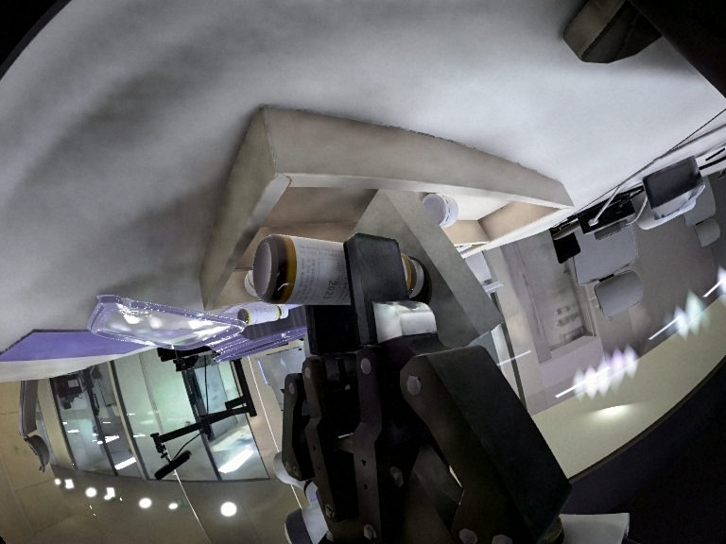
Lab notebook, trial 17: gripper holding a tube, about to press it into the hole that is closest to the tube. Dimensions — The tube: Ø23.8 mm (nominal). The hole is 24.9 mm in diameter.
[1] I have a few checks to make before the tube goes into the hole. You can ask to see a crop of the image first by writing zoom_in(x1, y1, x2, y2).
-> zoom_in(200, 180, 470, 450)
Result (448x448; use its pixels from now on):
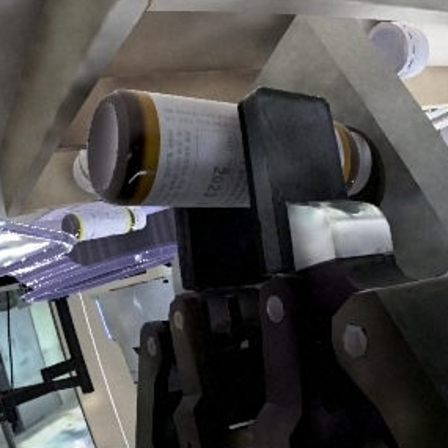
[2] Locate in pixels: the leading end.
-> [347, 163]
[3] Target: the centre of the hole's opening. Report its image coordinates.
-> [347, 174]
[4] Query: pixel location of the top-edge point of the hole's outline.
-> [338, 133]
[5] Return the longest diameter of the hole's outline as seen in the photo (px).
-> 84
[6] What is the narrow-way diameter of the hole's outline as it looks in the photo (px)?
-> 60
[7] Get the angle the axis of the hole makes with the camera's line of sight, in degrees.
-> 44
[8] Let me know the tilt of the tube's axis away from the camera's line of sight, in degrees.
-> 43
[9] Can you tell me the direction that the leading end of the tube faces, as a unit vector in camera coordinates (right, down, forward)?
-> [0.78, 0.06, 0.62]
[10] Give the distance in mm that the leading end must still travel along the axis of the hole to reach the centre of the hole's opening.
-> 5.4 mm
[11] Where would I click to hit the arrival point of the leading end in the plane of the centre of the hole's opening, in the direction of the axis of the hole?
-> [359, 160]
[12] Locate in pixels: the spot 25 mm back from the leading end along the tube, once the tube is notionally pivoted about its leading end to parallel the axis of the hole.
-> [279, 177]
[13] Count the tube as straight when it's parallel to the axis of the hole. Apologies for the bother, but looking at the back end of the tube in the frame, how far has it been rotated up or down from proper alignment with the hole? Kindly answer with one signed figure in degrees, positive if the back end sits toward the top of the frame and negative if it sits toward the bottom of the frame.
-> +11°
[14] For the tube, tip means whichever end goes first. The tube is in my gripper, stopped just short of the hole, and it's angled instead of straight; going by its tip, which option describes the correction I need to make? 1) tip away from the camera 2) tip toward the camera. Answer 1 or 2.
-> 2
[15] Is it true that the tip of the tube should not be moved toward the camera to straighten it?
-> No
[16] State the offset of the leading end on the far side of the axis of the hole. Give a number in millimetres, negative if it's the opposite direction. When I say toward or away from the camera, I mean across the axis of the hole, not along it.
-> -6.1
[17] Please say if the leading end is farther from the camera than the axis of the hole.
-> no
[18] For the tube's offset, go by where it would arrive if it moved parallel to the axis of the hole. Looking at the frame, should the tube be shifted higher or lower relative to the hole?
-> Lower
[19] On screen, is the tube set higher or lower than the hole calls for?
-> higher
